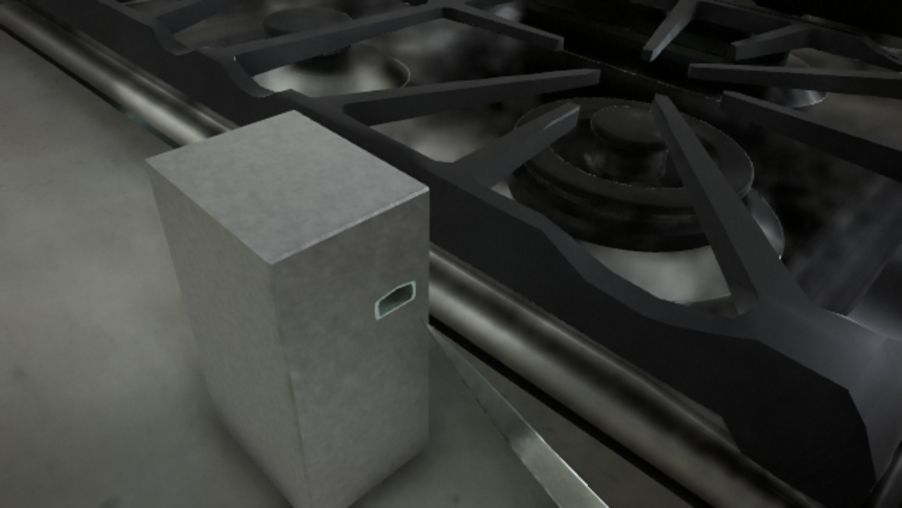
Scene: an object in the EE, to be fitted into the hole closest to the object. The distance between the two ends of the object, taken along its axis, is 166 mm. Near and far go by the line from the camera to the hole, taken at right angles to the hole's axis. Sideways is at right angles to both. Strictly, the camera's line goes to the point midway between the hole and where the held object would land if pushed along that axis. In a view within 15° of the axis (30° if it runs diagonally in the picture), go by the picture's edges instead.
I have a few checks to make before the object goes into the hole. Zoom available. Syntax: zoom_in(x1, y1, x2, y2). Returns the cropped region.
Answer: zoom_in(330, 200, 540, 410)
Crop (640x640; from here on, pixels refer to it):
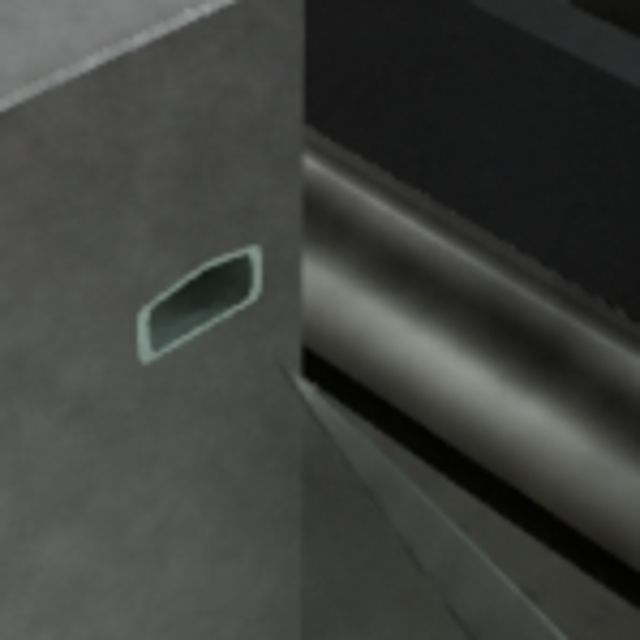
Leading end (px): [275, 360]
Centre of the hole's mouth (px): [201, 298]
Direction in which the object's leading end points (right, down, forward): [-0.65, -0.68, 0.34]
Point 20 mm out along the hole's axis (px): [413, 456]
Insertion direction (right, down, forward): [-0.69, -0.44, 0.57]

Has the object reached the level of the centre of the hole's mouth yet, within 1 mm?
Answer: No
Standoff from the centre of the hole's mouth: 7.6 mm
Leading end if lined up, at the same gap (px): [277, 355]
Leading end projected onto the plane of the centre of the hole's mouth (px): [199, 303]
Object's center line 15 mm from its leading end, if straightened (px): [441, 484]

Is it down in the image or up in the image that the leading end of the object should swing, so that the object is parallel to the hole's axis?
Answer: Down

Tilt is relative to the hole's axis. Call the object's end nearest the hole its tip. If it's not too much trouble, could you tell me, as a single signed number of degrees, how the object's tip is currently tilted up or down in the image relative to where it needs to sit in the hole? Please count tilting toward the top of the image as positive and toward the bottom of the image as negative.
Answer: +11.4°

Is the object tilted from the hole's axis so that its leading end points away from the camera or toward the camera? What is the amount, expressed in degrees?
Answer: 15.9° toward

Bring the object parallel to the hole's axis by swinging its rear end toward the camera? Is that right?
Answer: Yes
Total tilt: 19.4°
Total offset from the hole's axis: 0.3 mm
